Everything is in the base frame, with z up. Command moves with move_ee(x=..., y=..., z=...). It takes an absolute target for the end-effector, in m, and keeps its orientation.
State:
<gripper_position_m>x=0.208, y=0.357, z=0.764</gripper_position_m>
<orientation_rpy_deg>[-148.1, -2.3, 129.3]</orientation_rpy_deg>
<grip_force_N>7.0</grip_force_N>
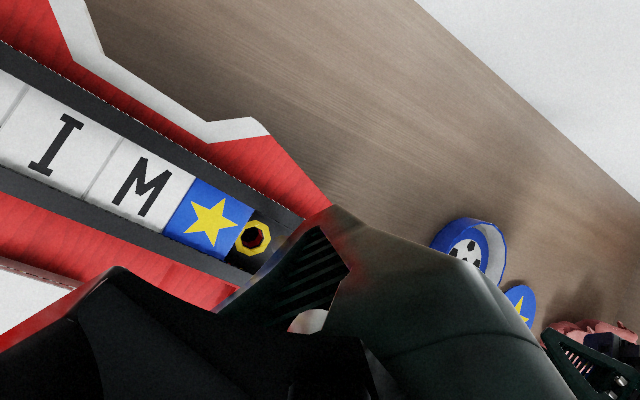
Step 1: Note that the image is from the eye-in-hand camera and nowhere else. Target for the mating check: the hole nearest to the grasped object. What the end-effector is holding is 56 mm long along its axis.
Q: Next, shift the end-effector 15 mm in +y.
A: move_ee(x=0.208, y=0.372, z=0.764)

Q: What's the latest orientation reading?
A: [-148.1, -2.3, 129.3]
